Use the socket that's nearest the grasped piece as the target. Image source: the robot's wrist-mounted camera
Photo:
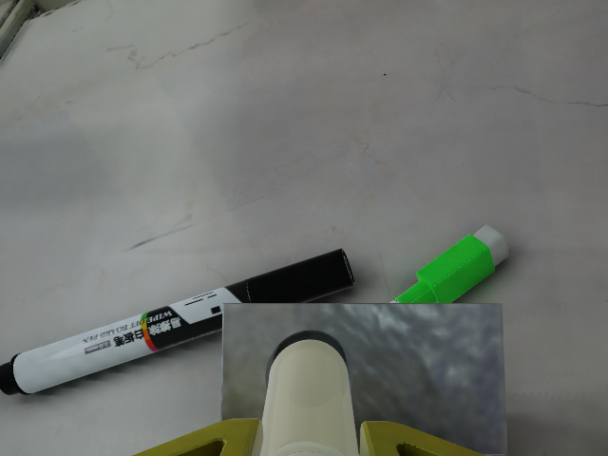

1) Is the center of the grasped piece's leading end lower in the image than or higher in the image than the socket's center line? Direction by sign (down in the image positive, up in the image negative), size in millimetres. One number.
0

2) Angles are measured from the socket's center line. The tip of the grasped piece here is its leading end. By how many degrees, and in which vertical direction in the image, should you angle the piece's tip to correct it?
16° down

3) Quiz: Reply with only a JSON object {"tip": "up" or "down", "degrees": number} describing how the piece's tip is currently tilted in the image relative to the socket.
{"tip": "up", "degrees": 16}
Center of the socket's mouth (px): (309, 374)
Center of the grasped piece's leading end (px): (309, 377)
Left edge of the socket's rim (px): (265, 374)
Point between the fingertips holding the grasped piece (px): (307, 438)
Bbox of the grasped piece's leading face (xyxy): [269, 339, 348, 414]
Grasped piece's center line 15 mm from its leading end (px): (308, 411)

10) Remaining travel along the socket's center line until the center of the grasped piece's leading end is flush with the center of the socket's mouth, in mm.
Can't tell exactly when looking along the axis: probably 0 to 14 mm. A look from the side would help.
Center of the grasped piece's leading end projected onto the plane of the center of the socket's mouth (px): (309, 375)
